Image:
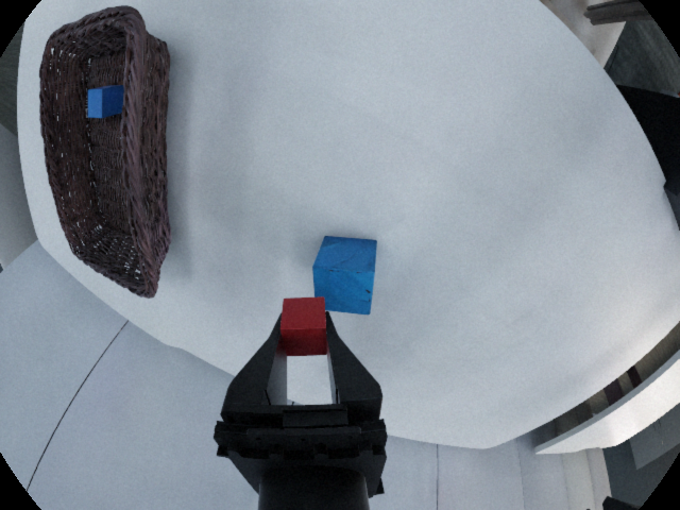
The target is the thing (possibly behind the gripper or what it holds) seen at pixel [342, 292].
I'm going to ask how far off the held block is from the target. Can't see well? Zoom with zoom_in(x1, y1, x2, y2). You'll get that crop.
zoom_in(200, 190, 410, 400)
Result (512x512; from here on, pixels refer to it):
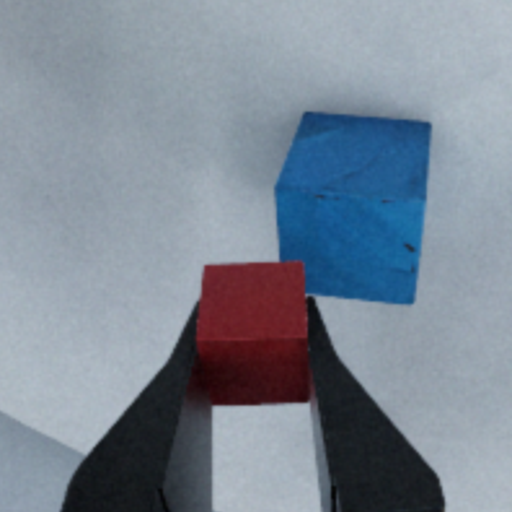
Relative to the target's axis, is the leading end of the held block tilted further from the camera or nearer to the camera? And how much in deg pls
Further, 3.5°
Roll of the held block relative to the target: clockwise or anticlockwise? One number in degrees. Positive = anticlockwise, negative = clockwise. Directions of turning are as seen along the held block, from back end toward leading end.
-0.4
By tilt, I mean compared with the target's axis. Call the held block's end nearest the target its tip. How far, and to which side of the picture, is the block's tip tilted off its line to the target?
13.4° to the left
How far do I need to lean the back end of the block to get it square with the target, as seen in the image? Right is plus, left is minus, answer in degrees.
-13.4°
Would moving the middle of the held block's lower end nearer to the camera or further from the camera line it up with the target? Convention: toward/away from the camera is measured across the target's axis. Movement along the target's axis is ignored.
Further
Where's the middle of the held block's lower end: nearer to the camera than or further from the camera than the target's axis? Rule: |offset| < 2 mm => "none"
Nearer
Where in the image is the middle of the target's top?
(348, 251)
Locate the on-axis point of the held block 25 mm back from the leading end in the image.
(256, 364)
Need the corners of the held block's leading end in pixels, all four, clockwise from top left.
(203, 263), (303, 259), (306, 328), (215, 332)
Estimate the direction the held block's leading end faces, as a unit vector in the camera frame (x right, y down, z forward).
[-0.09, -0.56, 0.82]
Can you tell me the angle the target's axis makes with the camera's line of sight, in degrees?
43.2°
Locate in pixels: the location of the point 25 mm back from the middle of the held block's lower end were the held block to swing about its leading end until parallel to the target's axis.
(234, 363)
